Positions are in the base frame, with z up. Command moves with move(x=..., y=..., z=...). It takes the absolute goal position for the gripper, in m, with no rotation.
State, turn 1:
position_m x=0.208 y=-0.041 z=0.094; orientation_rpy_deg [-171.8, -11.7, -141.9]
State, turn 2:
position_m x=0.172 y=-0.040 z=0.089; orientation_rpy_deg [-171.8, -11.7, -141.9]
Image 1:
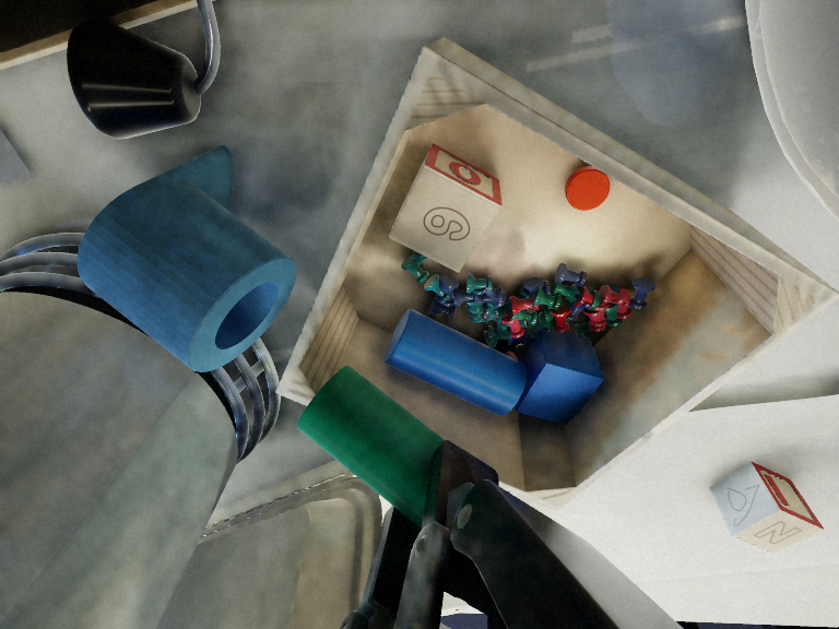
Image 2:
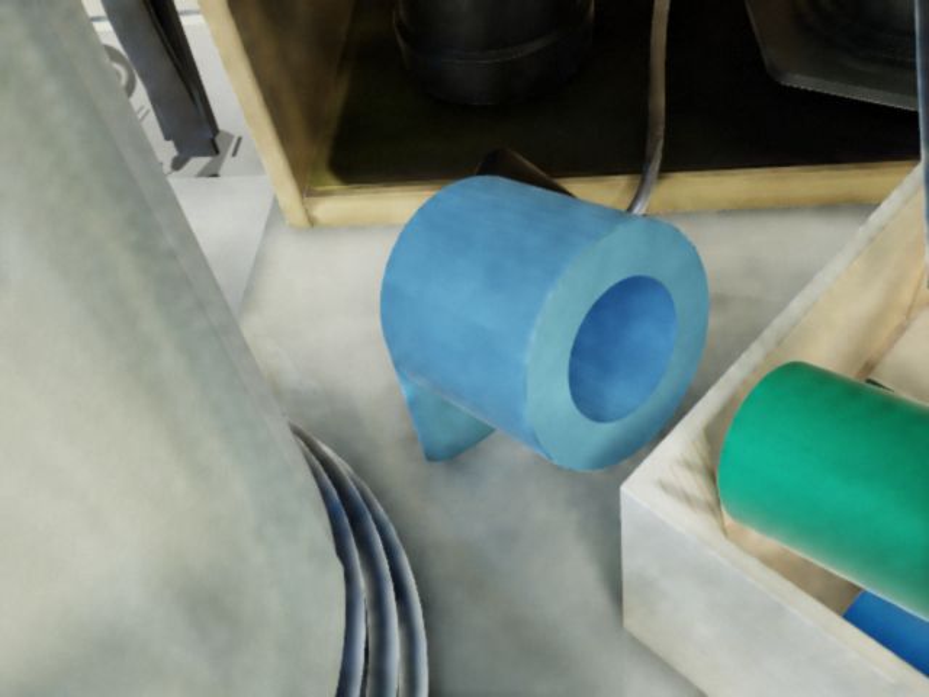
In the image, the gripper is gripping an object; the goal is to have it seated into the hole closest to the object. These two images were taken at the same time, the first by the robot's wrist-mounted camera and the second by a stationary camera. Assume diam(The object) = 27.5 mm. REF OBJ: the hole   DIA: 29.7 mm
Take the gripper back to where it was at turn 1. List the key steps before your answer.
Now at x=0.172 y=-0.040 z=0.089
Move by x=0.036 y=-0.001 z=0.005
x: 0.172 + 0.036 = 0.208
y: -0.040 - 0.001 = -0.041
z: 0.089 + 0.005 = 0.094
Answer: move(x=0.208, y=-0.041, z=0.094)
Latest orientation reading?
[-171.8, -11.7, -141.9]
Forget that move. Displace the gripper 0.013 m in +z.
move(x=0.172, y=-0.040, z=0.102)
